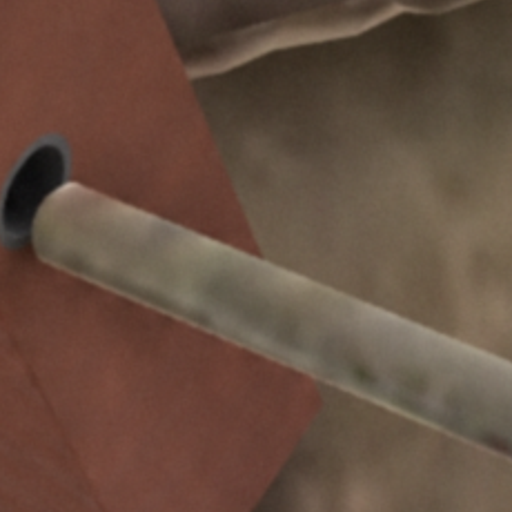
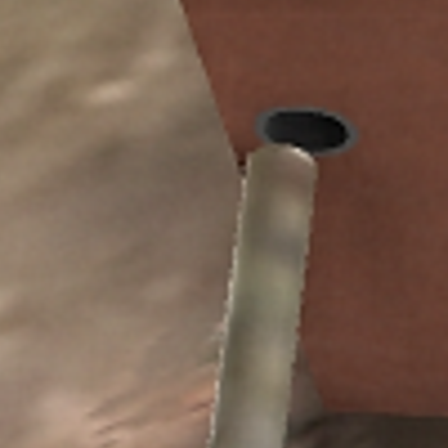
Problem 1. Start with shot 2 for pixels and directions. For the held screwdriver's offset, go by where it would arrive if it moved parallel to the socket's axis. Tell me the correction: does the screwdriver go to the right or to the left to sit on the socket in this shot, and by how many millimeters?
To the right, 1.5 millimeters
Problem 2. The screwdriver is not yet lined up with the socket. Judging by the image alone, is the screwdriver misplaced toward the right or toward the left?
Toward the left
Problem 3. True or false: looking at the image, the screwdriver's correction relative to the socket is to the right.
True
